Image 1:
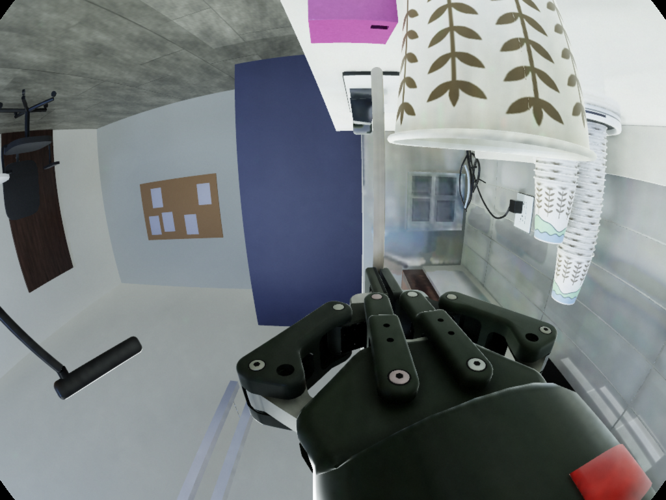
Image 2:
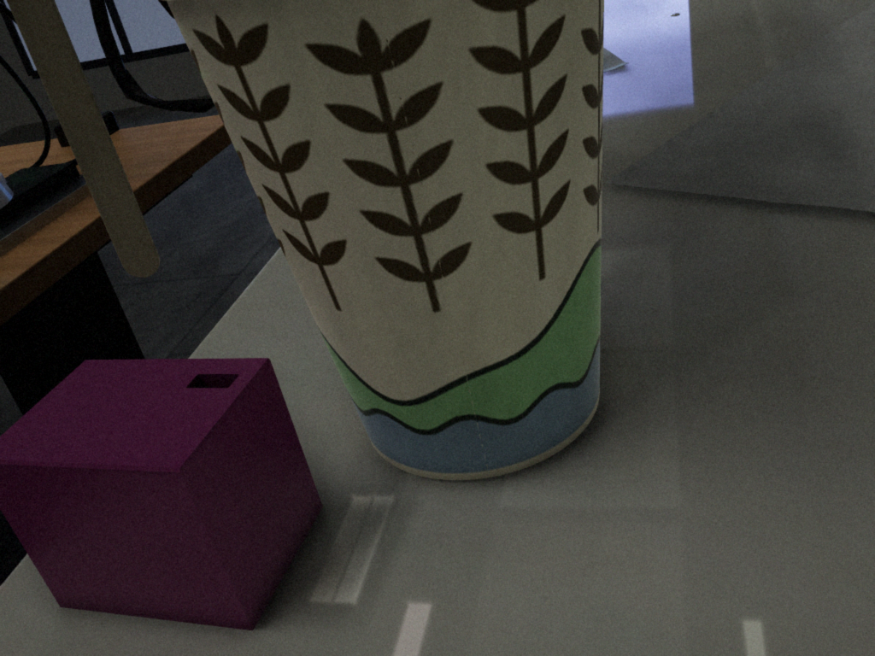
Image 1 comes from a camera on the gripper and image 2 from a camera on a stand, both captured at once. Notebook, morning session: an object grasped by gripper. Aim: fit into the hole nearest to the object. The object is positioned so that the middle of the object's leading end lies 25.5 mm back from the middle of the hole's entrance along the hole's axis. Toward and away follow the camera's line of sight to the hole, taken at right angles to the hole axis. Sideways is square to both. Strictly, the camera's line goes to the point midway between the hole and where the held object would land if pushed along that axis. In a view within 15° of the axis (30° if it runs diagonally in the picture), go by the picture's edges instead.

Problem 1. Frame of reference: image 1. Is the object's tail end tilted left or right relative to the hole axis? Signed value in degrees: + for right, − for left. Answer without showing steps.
0
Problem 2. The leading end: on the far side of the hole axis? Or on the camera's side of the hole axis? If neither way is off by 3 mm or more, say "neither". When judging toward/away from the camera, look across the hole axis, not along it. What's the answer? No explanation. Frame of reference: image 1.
neither
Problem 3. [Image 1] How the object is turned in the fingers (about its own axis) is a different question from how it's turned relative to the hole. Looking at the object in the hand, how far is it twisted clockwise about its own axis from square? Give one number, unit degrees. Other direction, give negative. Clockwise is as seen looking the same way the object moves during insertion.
-26
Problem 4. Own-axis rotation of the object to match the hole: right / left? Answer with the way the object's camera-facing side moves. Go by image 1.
Right
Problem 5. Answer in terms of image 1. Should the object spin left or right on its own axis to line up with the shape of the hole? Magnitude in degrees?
26° right
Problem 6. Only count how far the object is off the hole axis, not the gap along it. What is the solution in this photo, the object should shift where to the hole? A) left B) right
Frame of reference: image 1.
B
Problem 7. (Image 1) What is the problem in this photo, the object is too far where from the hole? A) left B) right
A
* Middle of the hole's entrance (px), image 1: (379, 27)
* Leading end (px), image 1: (376, 67)
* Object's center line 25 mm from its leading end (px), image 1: (378, 108)
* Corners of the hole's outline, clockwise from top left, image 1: (371, 24), (389, 26), (387, 29), (370, 28)
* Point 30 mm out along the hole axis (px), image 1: (382, 73)
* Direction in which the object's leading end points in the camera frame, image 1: [-0.03, -0.94, -0.33]
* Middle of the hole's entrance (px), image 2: (212, 381)
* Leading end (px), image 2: (147, 275)
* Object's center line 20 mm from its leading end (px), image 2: (104, 174)
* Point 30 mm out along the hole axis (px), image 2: (158, 247)
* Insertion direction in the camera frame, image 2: [0.20, 0.85, 0.49]
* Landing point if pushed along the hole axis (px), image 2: (194, 388)
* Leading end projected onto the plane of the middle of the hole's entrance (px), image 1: (374, 28)
